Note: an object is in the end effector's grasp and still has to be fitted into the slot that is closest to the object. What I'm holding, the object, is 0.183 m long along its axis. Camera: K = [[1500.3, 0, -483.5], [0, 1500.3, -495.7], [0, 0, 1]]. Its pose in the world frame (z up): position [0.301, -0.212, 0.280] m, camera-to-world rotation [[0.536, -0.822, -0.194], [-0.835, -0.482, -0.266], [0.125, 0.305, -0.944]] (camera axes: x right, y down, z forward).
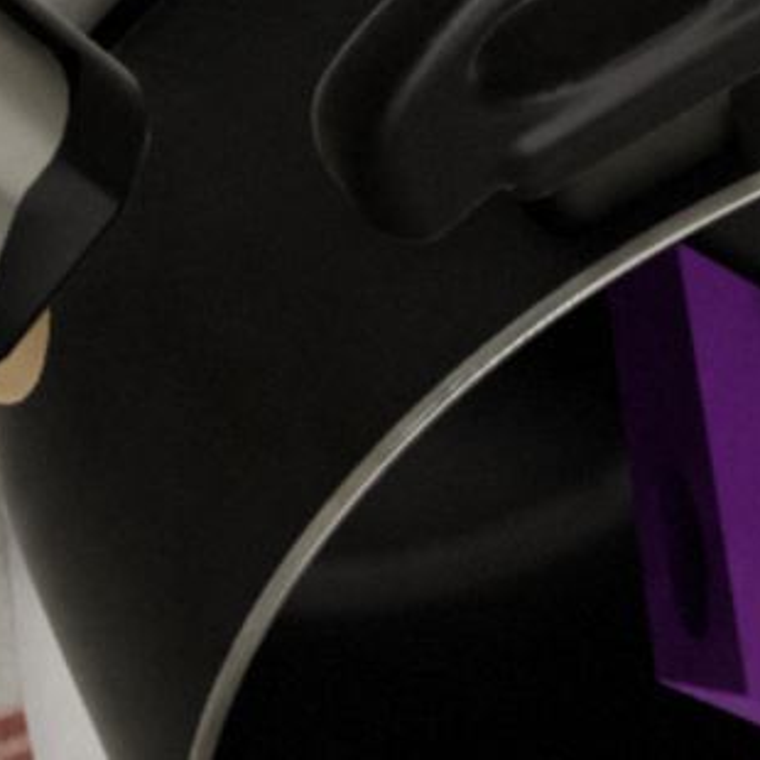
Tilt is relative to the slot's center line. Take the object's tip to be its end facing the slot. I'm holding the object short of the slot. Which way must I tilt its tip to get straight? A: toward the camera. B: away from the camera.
A

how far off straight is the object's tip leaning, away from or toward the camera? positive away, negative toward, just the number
+13°

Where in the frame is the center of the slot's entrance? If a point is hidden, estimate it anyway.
[684, 546]

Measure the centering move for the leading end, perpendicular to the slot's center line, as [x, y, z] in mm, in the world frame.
[8.9, 0.0, -8.3]

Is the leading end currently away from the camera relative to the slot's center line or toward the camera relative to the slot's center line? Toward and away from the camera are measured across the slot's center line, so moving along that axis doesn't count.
Toward

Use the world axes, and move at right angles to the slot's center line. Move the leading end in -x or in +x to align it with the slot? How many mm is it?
+x, 9 mm

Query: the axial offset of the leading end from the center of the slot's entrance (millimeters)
174 mm

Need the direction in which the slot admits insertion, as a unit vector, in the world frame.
[0.00, -1.00, 0.00]

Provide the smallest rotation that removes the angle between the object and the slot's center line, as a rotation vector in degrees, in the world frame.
[-10, 0, 8]

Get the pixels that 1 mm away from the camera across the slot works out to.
5.9

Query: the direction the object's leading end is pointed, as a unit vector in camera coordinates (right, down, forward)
[0.71, 0.53, 0.45]

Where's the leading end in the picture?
[42, 323]

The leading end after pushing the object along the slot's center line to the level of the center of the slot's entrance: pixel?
[689, 617]
